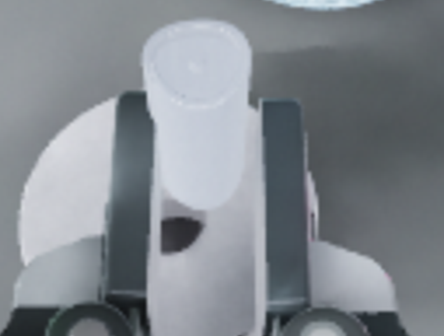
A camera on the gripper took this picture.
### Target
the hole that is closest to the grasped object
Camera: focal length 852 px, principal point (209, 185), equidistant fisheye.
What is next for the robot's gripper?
Move the grasped object 0.0076 m left and 0.0026 m away from the camera. Then push it straight in.
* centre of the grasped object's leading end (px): (201, 169)
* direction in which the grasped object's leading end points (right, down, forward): [0.01, 0.43, 0.90]
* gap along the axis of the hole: 0.0207 m
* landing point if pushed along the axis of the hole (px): (206, 218)
